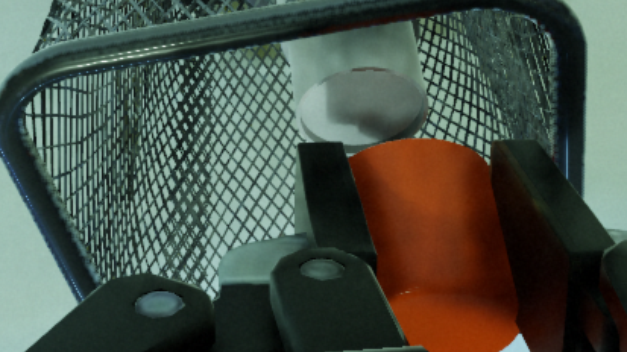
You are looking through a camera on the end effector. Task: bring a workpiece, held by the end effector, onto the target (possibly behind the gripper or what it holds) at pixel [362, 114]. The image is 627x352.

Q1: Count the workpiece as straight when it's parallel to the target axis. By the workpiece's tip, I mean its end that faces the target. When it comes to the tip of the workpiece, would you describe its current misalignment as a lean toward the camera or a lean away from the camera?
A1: Toward
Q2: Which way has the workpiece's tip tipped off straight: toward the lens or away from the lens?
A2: Toward the lens, by 4°.
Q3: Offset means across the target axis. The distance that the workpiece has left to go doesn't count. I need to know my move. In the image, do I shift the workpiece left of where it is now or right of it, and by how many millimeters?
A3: Left of it, 5.2 mm
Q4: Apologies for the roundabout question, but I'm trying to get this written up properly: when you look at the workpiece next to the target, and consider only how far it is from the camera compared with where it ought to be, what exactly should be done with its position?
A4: Move it farther from the camera
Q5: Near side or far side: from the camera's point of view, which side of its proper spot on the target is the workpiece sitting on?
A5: Near side
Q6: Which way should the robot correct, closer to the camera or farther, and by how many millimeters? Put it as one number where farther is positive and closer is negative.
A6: +3.2 mm
